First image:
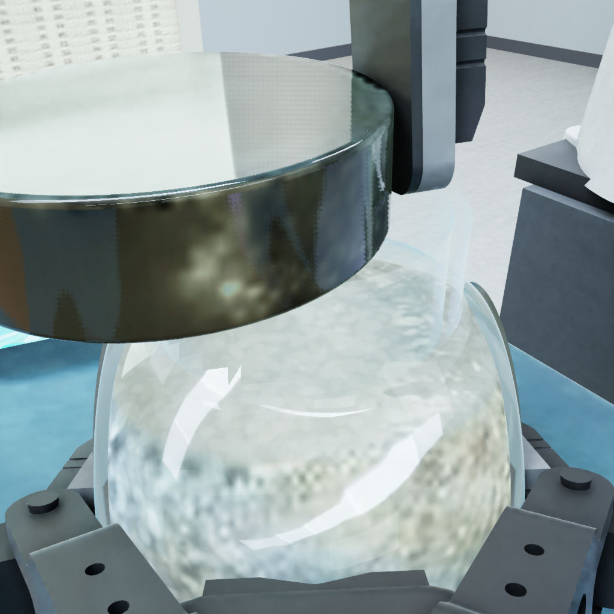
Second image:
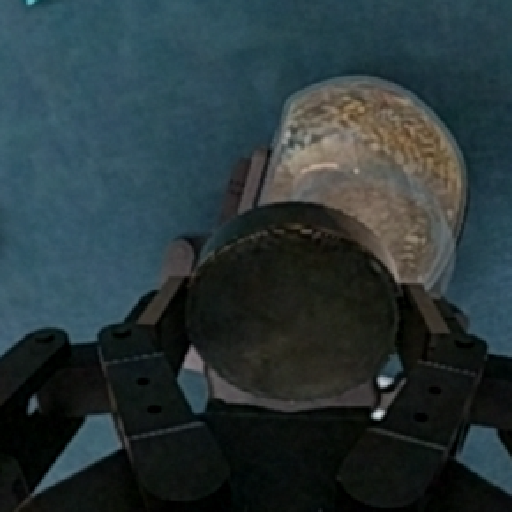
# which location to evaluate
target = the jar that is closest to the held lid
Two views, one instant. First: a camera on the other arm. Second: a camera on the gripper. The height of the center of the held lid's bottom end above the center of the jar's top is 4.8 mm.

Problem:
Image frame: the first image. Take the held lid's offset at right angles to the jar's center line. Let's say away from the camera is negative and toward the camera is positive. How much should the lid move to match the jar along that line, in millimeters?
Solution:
-11 mm
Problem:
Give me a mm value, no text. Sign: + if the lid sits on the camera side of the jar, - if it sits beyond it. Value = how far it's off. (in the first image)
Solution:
11
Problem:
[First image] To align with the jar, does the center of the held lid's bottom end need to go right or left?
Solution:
Right
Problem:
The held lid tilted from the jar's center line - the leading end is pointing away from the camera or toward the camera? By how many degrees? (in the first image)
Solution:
1° away
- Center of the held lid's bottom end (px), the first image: (175, 217)
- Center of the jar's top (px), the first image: (296, 206)
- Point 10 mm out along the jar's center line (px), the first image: (295, 150)
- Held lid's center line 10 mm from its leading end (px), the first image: (165, 153)
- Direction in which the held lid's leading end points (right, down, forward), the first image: [0.03, 0.83, 0.56]
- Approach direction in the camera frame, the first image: [0.02, 0.84, 0.55]
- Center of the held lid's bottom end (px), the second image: (295, 294)
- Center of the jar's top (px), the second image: (363, 267)
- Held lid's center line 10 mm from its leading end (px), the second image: (294, 312)
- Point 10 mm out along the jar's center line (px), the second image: (367, 283)
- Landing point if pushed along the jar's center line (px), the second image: (295, 286)
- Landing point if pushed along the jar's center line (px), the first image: (179, 244)
